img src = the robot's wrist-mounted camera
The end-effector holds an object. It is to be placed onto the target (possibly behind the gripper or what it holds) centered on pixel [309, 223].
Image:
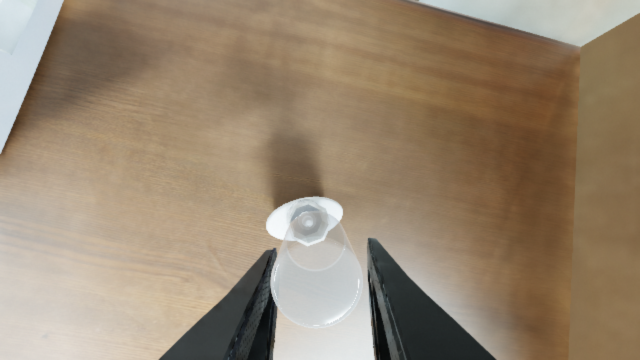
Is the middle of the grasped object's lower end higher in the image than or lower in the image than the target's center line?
lower
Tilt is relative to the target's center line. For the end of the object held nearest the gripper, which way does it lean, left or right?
left
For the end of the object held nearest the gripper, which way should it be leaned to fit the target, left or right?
right
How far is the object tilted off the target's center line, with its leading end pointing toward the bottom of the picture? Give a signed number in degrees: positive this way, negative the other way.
-8
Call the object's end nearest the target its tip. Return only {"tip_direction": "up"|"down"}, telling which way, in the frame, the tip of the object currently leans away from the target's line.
{"tip_direction": "up"}
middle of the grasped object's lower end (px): [315, 241]
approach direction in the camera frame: [-0.11, 0.11, 0.99]
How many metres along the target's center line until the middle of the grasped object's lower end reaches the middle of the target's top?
Hard to tell when looking along the axis: about 0.0060 to 0.0200 m. A side view would help.
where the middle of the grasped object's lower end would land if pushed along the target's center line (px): [313, 237]
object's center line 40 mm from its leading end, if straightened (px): [325, 258]
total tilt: 9°
